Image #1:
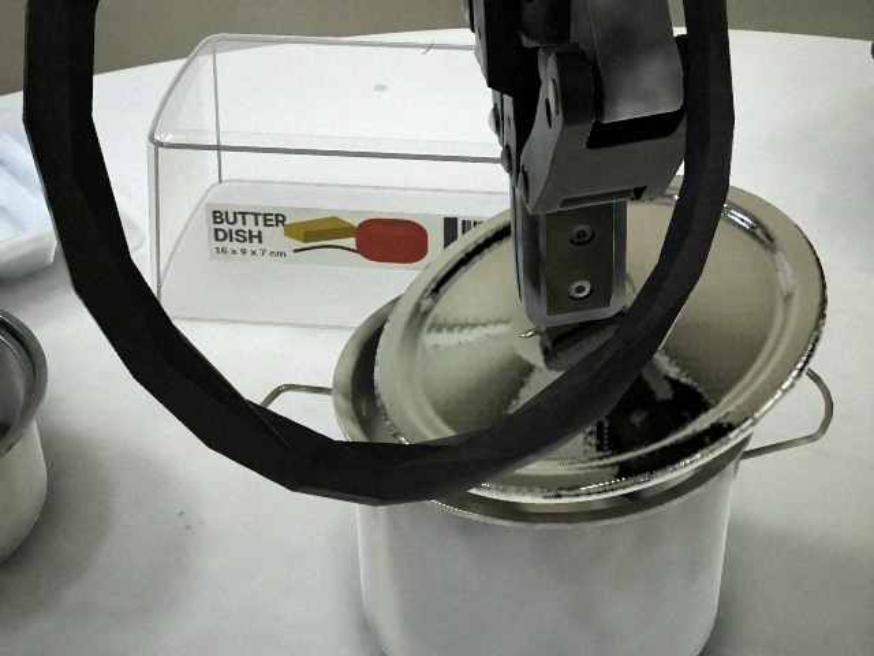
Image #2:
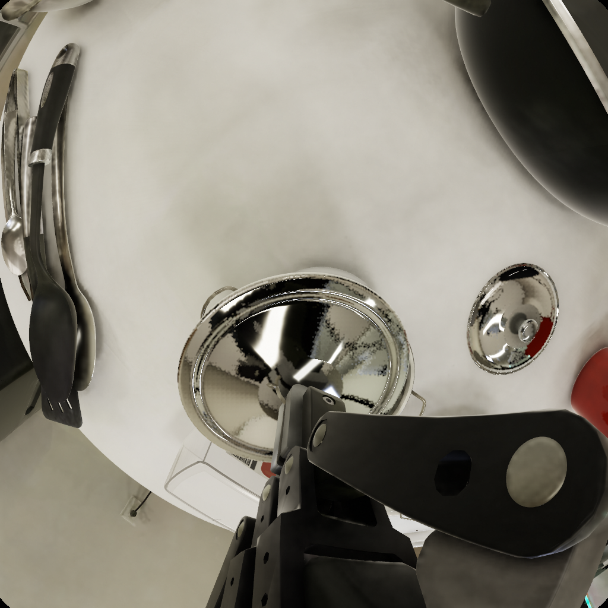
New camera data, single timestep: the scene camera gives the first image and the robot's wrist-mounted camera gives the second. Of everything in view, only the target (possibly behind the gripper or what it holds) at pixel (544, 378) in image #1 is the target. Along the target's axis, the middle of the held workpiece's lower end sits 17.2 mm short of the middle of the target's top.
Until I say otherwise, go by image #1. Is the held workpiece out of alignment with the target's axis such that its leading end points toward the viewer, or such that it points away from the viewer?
Away
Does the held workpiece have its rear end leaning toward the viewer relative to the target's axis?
Yes
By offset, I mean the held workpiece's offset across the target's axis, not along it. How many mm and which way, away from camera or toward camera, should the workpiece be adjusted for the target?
3 mm away from the camera.
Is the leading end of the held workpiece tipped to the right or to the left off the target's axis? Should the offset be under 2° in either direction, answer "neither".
Right
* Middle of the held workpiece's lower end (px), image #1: [593, 326]
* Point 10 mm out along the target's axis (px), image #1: [545, 342]
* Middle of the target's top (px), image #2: [316, 384]
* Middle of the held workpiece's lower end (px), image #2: [299, 388]
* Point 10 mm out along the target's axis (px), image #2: [314, 396]
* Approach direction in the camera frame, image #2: [0.09, -0.31, 0.95]
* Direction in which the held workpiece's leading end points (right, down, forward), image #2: [-0.19, -0.39, 0.90]
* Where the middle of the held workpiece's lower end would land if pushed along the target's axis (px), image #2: [303, 367]
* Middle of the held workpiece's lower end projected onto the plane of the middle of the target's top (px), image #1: [589, 387]
